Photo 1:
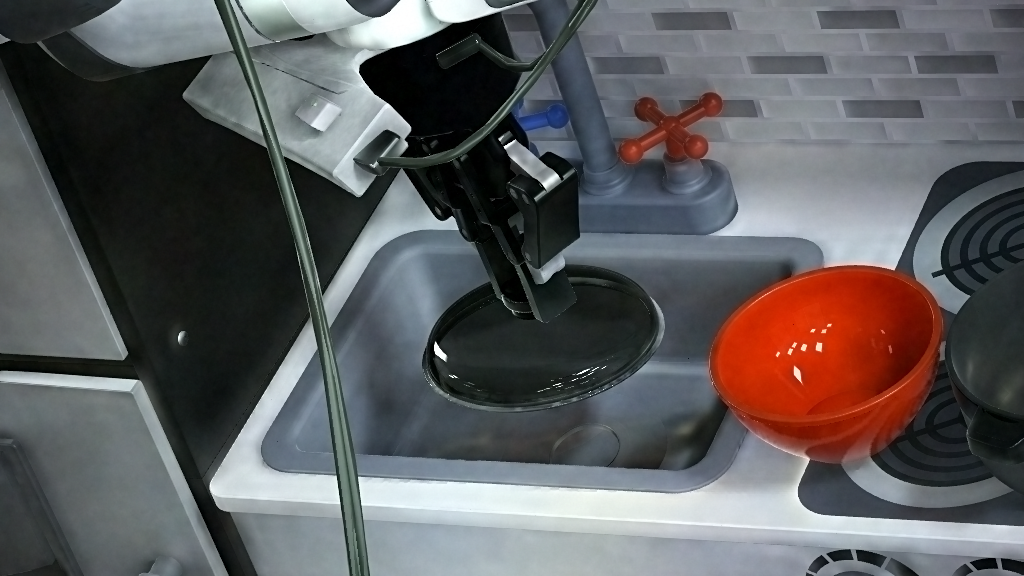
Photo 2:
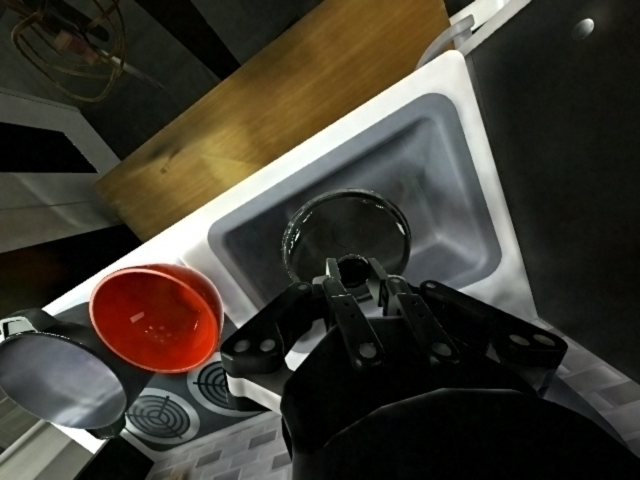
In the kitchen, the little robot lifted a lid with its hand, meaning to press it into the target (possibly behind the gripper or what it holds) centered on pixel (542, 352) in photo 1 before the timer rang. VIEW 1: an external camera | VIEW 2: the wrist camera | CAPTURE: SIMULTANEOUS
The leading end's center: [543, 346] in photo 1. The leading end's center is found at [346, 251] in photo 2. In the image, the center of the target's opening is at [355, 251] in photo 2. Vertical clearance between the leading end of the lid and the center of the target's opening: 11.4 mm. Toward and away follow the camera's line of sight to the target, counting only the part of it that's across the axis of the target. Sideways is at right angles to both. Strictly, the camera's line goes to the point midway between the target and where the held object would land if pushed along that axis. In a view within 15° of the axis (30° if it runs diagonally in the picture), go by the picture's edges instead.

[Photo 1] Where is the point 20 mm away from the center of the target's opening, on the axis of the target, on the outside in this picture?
[531, 321]
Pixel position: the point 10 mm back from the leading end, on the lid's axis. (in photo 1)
[539, 329]
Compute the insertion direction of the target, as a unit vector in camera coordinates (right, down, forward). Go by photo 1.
[0.28, 0.76, 0.59]
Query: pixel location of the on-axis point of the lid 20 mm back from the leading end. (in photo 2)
[349, 263]
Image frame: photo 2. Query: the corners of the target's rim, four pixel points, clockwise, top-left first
[219, 237], [435, 109], [489, 264], [300, 347]
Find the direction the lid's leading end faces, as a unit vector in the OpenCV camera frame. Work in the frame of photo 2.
[-0.02, -0.44, 0.90]
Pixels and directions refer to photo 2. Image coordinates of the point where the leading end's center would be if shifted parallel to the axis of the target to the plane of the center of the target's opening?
[345, 247]
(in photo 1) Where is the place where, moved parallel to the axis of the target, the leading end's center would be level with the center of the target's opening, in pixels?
[549, 363]
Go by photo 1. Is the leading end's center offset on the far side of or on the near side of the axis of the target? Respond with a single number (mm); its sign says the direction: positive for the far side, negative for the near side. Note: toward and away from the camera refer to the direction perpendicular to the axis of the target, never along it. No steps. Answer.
-11
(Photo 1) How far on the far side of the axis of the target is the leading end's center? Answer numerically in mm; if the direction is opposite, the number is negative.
-11
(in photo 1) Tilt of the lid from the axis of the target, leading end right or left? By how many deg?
left, 6 degrees
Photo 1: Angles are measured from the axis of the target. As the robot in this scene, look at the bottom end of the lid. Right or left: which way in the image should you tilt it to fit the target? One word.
right
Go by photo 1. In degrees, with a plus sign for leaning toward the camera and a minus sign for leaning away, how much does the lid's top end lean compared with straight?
-6°
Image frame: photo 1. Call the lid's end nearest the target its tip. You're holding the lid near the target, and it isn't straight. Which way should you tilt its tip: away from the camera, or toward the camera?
away
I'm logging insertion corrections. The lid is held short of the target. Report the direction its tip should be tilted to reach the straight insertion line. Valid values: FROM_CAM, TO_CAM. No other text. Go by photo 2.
FROM_CAM
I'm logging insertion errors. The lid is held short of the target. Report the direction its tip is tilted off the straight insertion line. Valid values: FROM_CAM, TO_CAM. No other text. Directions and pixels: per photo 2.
TO_CAM
